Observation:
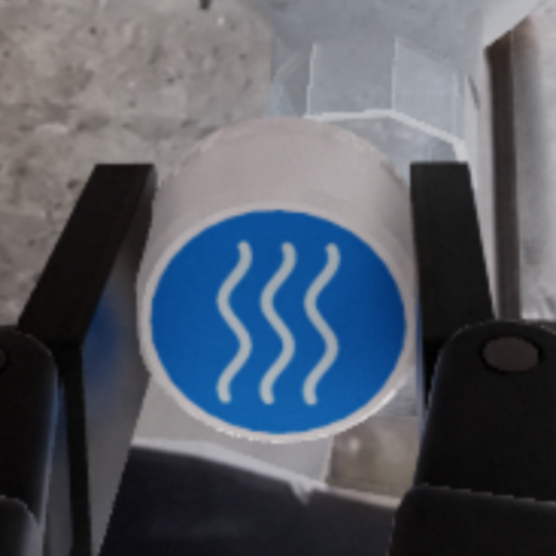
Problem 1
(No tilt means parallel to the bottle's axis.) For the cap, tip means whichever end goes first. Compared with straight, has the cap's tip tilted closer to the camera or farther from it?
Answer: Farther from the camera.
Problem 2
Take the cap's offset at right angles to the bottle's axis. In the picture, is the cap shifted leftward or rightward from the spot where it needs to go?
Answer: It's shifted leftward.
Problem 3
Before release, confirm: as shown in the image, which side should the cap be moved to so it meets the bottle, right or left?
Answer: Right
